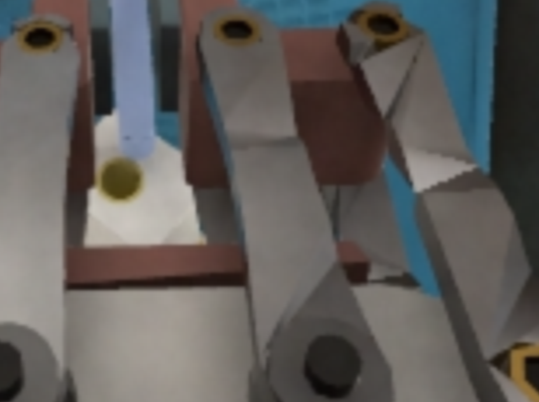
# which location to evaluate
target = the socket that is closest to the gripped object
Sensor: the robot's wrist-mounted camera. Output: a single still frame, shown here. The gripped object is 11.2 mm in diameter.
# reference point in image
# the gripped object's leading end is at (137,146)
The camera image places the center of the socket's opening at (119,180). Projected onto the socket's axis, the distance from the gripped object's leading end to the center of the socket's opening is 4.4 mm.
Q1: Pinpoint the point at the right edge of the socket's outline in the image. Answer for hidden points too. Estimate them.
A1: (139,178)

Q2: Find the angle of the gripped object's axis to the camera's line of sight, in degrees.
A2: 33 degrees

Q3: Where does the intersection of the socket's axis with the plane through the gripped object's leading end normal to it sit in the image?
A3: (119,174)

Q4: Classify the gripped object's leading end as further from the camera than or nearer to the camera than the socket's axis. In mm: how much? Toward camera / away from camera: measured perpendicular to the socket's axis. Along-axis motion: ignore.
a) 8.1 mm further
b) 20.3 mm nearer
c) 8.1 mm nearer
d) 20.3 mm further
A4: a

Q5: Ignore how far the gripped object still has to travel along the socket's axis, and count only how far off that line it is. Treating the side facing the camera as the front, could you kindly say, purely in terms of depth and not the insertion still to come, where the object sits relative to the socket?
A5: Behind it

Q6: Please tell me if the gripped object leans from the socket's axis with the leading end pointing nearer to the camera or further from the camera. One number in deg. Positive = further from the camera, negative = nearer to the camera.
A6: -8

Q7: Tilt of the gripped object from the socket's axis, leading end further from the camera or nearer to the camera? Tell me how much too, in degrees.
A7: Nearer, 8 degrees
